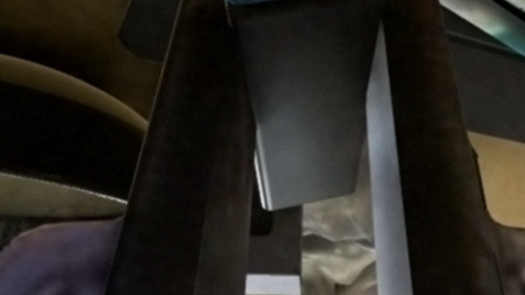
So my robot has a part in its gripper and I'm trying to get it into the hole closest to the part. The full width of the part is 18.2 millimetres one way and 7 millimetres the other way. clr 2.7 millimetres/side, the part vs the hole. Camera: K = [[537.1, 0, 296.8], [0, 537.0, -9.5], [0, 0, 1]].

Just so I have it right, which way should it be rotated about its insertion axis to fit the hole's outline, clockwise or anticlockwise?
Clockwise
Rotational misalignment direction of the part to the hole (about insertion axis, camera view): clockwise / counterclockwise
counterclockwise
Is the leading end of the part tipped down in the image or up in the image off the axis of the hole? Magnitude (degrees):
5 deg down
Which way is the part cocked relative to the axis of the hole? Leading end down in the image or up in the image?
Down
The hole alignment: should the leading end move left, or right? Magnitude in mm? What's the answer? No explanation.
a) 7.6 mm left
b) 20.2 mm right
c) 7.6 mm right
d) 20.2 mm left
d
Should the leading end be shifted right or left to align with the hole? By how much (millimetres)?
20.2 mm left
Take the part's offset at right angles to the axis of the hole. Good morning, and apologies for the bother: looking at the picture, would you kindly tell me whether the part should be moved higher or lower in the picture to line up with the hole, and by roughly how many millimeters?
Higher, by 4.3 mm
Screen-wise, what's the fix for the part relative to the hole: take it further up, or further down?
Take it further up on the screen.
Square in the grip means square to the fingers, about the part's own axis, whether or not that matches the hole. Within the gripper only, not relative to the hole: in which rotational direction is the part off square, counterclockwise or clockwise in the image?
Counterclockwise
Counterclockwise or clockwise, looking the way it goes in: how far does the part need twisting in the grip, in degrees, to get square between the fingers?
clockwise, 13 degrees
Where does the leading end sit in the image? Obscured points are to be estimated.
(307, 186)
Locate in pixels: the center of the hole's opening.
(226, 208)
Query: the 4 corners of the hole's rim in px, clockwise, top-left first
(183, 181), (274, 184), (272, 236), (175, 233)
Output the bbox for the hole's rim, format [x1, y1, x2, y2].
[175, 181, 274, 236]
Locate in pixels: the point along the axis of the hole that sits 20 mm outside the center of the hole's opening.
(214, 185)
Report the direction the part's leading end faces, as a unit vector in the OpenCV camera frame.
[0.01, 0.65, 0.76]
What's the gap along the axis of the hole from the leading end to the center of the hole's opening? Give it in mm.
34.2 mm
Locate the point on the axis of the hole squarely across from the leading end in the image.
(204, 164)
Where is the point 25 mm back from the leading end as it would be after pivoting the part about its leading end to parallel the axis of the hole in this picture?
(306, 140)
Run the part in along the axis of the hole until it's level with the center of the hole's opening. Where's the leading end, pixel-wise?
(307, 226)
